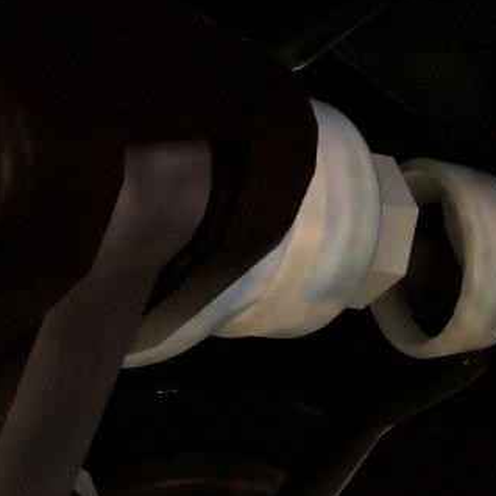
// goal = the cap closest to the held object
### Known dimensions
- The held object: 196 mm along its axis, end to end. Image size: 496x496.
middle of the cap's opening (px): [412, 256]
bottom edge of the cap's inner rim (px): [411, 344]
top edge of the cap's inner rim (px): [413, 170]
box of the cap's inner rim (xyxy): [366, 170, 464, 343]
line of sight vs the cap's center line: 58°
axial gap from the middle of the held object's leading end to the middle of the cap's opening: 9 mm
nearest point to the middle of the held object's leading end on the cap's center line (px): [363, 255]
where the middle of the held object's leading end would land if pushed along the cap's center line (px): [403, 229]
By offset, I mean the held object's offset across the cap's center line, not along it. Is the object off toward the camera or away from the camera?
away from the camera
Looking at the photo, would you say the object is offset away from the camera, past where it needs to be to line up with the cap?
Yes
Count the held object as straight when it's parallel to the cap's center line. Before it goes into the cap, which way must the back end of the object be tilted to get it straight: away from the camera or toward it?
The back end must be tilted 15° away from the camera.
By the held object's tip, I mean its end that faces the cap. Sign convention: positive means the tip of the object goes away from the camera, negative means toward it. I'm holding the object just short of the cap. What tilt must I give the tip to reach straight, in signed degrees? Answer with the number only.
-15
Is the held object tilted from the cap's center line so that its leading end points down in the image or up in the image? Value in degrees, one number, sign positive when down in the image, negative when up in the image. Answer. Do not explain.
5
